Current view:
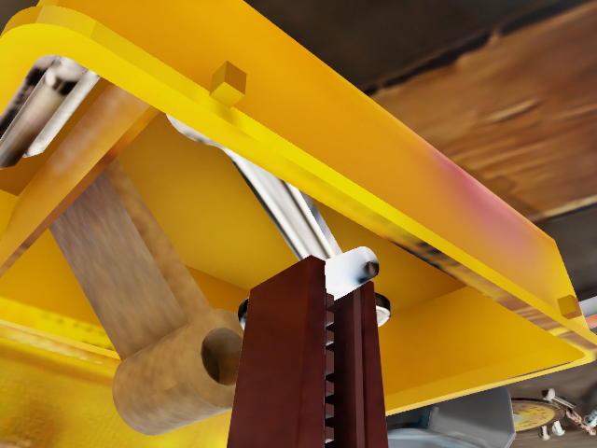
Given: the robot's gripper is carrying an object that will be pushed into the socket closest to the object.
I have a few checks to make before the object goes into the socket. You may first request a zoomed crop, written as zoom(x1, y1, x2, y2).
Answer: zoom(140, 208, 380, 448)
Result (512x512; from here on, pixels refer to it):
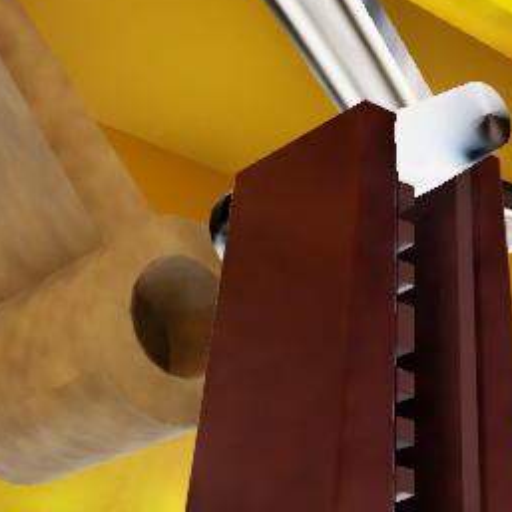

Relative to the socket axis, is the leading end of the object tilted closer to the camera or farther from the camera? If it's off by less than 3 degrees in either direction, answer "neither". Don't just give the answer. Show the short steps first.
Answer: If it were straight, the object would be seen about 43° from end-on
It's seen about 39° from end-on
Its tail end leans 43 - 39 = 4° closer to the camera, so its leading end points farther from the camera
Answer: Farther

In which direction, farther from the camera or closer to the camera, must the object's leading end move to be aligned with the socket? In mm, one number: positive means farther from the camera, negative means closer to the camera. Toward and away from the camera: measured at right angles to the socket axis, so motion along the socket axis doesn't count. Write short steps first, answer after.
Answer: Leading end at (244, 232), socket at (183, 315)
Gap along the axis ≈ 11.8 mm
Pushed straight in, it lands at (184, 263)
Its miss has a component of 21.8 px farther from the camera
Scale that way ≈ 6.63 px/mm
Offset = 21.8 / 6.63 = 3.3 mm
Answer: -3.3

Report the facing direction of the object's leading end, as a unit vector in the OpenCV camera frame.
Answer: [-0.63, 0.39, 0.67]

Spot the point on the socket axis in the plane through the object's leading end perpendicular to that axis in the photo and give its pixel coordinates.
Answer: (245, 286)
